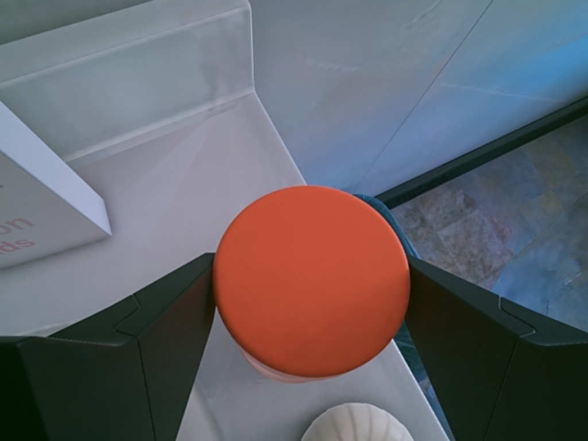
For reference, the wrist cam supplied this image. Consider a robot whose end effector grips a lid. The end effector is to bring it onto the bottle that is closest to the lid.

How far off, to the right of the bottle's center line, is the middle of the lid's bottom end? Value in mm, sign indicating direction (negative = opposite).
0.3
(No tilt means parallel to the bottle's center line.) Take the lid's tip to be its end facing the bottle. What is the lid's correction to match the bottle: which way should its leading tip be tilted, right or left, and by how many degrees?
Left, 4 degrees
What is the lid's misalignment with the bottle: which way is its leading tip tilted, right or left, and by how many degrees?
Right, 4 degrees
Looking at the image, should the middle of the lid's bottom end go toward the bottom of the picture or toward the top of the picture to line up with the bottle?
down
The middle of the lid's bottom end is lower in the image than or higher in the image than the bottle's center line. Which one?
higher
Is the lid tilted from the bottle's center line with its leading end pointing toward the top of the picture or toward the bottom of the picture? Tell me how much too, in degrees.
down, 10°
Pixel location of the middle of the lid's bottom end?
(307, 285)
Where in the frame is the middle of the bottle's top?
(295, 317)
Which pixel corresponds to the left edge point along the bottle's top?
(234, 317)
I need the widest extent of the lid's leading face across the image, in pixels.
176 px
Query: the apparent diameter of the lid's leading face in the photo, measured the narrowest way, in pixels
170 px
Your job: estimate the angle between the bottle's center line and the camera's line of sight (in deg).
6°
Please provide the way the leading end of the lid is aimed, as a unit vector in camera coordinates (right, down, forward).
[-0.04, 0.44, 0.90]
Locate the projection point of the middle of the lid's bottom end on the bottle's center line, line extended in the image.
(307, 316)
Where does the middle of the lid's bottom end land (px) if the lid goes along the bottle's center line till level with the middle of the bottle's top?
(296, 293)
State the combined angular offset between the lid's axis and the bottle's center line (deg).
11°
